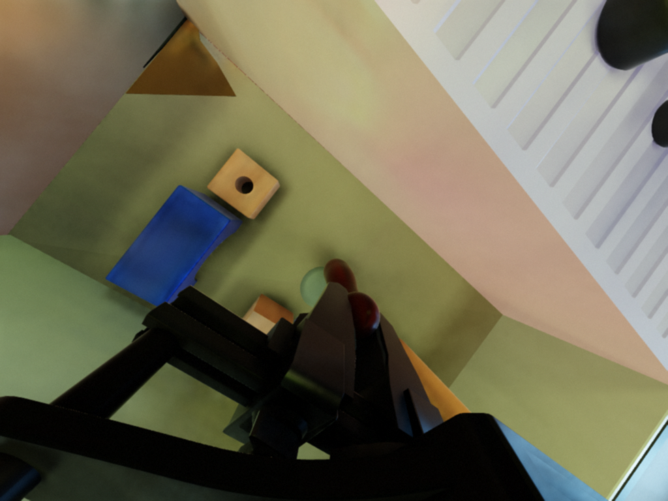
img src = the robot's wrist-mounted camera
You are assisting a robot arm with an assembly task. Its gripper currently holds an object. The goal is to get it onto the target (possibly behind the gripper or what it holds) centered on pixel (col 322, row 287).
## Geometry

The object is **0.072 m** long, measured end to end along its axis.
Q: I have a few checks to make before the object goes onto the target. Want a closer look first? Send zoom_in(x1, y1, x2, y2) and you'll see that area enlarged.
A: zoom_in(270, 140, 440, 310)
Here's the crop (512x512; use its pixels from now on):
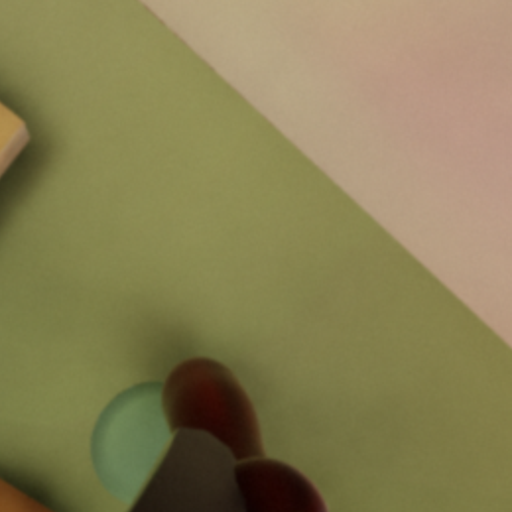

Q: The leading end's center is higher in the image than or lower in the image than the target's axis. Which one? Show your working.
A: Leading end at [197, 390], target at [157, 445]
Gap along the axis ≈ 11.1 mm
Pushed straight on, it lands at [188, 380]
Its miss has a component of 63.6 px up in the image
Scale that way ≈ 3.78 px/mm
Offset = 63.6 / 3.78 = 16.8 mm
So: higher

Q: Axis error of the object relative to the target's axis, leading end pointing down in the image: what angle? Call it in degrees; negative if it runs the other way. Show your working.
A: Leading end at [197, 390]
50 mm back along its center line: [244, 483]
If it were straight, that would be at [264, 460]
The difference has a component of 22.8 px down in the image
At about 6.19 px/mm, that's 22.8 / 6.19 = 3.7 mm
Its back end leans asin(3.7 / 50) = 4° that way, so its leading end points up in the image
So: -4

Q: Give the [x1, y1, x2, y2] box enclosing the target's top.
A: [91, 381, 221, 509]

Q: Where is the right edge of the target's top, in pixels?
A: [221, 441]

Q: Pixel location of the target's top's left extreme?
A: [90, 450]

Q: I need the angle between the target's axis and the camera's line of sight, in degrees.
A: 20°

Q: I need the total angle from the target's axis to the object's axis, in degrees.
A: 6°
